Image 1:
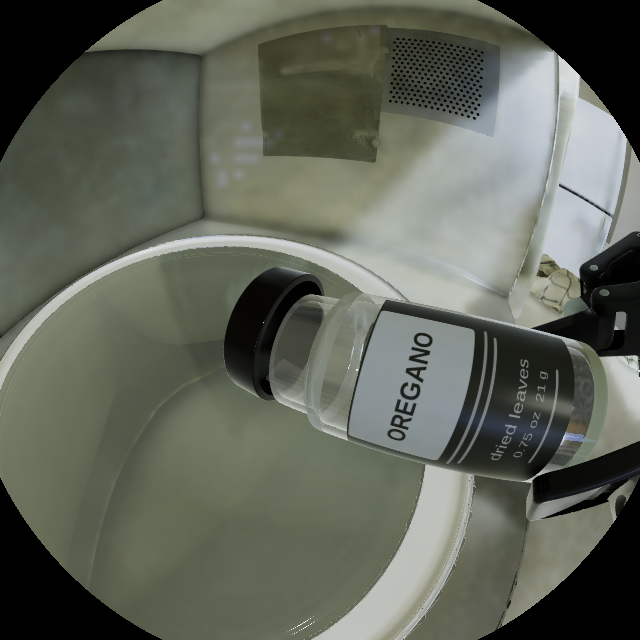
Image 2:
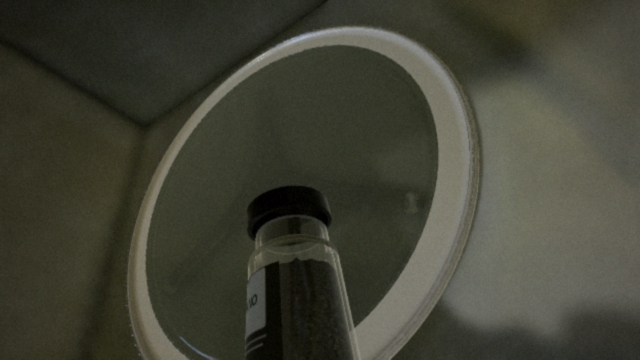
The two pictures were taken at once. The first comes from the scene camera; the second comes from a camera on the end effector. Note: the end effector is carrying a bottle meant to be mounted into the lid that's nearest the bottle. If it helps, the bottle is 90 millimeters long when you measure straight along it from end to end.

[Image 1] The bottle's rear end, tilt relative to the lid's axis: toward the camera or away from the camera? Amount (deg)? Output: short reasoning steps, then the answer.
If it were straight, the bottle would be seen about 69° from end-on
It's seen about 64° from end-on
Its rear end leans 69 - 64 = 5° toward the camera, so its leading end points away from the camera
Answer: Toward, 5 deg
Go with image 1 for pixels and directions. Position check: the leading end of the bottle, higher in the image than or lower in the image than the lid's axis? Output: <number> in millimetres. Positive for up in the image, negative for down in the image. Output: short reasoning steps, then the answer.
Leading end at (303, 350), lid at (295, 340)
Gap along the axis ≈ 3.9 mm
Pushed straight in, it lands at (293, 346)
Its miss has a component of 6.9 px down in the image
Scale that way ≈ 2.99 px/mm
Offset = 6.9 / 2.99 = 2.3 mm
Answer: -2.3
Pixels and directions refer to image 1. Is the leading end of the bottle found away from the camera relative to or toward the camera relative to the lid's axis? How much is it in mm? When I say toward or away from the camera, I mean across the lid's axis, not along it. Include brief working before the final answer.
Image 1: leading end at (303, 350), lid at (295, 340)
Image 2: leading end at (292, 236), lid at (290, 227)
Let g be the gap along the axis, d the offset away from image 1's camera, and s the offset downward in image 1
s ≈ 2.3 mm
In image 1 it looks 3.8 mm out along the axis: 0.92 g + 0.4 d - 0.01 s = 3.8
In image 2 it looks 0.0 mm across the axis (right is positive): 0.95 d - 0.32 s = 0.0
Solving: g = 3.8 mm, d = 0.8 mm
Answer: Away, 0.8 mm
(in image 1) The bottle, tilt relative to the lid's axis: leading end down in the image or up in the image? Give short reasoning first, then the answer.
Leading end at (303, 350)
50 mm back along its center line: (458, 391)
If it were straight, that would be at (451, 404)
The difference has a component of 14.7 px up in the image
At about 3.44 px/mm, that's 14.7 / 3.44 = 4.3 mm
Its rear end leans asin(4.3 / 50) = 5° that way, so its leading end points down in the image
Answer: Down
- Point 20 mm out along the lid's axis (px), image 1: (351, 361)
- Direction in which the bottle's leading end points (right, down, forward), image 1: [-0.89, -0.20, 0.41]
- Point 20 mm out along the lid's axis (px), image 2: (296, 264)
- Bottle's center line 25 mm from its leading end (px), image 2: (296, 282)
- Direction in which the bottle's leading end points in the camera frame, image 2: [-0.15, -0.71, 0.69]
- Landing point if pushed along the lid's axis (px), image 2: (291, 230)
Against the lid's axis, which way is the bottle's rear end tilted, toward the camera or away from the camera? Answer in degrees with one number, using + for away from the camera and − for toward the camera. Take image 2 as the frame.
-6
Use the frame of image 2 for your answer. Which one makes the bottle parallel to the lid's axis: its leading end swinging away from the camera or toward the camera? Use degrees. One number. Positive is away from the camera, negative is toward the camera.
-6
